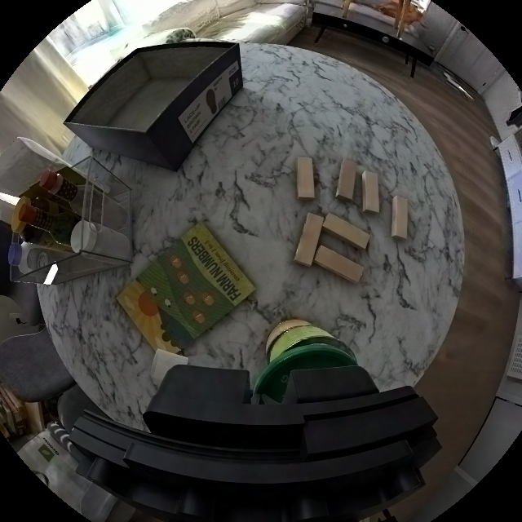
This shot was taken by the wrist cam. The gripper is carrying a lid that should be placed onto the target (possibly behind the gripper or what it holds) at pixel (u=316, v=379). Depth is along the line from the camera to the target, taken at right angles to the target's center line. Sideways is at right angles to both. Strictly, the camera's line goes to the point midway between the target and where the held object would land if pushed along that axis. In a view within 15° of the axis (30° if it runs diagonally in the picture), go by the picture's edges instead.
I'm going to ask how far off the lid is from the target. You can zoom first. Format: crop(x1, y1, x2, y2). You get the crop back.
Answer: crop(220, 280, 430, 490)
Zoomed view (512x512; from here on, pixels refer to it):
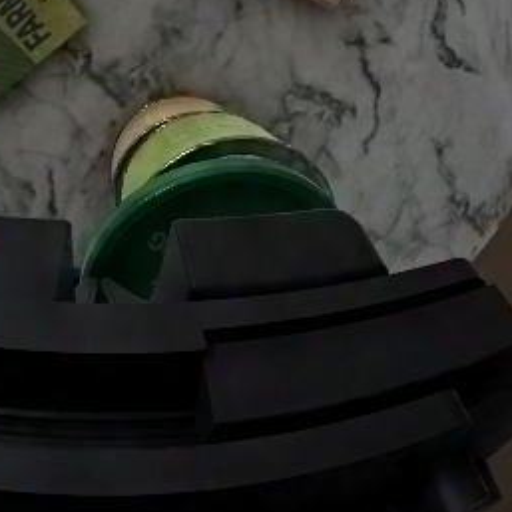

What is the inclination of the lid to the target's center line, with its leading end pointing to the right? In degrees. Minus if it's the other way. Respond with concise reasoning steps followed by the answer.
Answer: Leading end at [219, 281]
10 mm back along its center line: [226, 297]
If it were straight, that would be at [225, 296]
The difference has a component of 0.0 px to the right
At about 3.33 px/mm, that's 0.0 / 3.33 = 0.0 mm
Its back end leans asin(0.0 / 10) = 0° that way
Answer: 0

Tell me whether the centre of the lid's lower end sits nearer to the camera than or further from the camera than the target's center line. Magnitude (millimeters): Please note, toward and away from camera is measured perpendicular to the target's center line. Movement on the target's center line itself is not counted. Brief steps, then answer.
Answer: Leading end at [219, 281], target at [234, 241]
Gap along the axis ≈ 32.2 mm
Pushed straight on, it lands at [203, 243]
Its miss has a component of 11.9 px nearer to the camera
Scale that way ≈ 2.24 px/mm
Offset = 11.9 / 2.24 = 5.3 mm
Answer: 5.3 mm nearer

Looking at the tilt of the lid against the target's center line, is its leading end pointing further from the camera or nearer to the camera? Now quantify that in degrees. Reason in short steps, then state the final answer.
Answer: Leading end at [219, 281]
10 mm back along its center line: [226, 297]
If it were straight, that would be at [225, 296]
The difference has a component of 1.4 px further from the camera
At about 2.6 px/mm, that's 1.4 / 2.6 = 0.5 mm
Its back end leans asin(0.5 / 10) = 3° that way, so its leading end points nearer to the camera
Answer: 3° nearer
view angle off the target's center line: 27°
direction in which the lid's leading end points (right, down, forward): [0.00, 0.09, 1.00]
